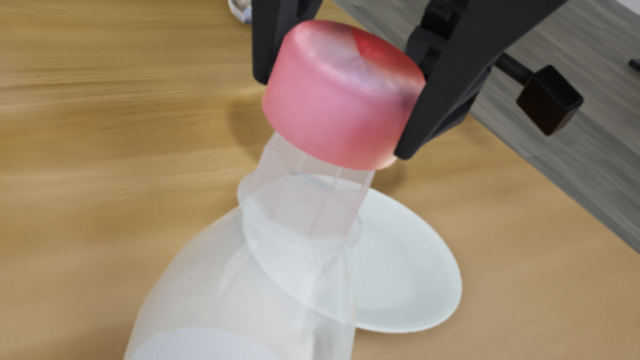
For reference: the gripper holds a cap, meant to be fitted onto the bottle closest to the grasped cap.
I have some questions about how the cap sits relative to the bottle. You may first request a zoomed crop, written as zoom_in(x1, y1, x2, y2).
zoom_in(170, 30, 410, 270)
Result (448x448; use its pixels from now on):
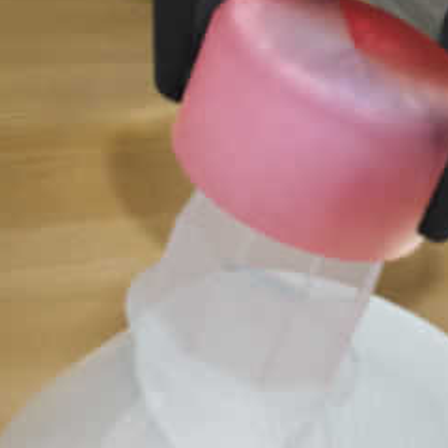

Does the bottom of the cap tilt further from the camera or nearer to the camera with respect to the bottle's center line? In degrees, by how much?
0°

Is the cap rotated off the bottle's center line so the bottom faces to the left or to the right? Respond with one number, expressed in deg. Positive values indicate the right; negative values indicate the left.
-1

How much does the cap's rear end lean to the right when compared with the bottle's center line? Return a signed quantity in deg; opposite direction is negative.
1

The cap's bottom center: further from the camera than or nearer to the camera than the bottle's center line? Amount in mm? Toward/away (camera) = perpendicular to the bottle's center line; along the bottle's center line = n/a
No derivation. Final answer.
5 mm nearer

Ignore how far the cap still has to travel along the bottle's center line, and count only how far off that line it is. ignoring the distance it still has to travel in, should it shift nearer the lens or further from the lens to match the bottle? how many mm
further from the lens, 5 mm
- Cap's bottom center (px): (301,175)
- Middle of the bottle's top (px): (281,240)
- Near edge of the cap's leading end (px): (274,239)
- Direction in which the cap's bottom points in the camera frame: [-0.35, 0.78, 0.52]
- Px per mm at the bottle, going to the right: 8.1
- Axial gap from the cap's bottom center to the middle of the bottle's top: 12 mm
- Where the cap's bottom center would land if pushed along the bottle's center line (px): (268,255)
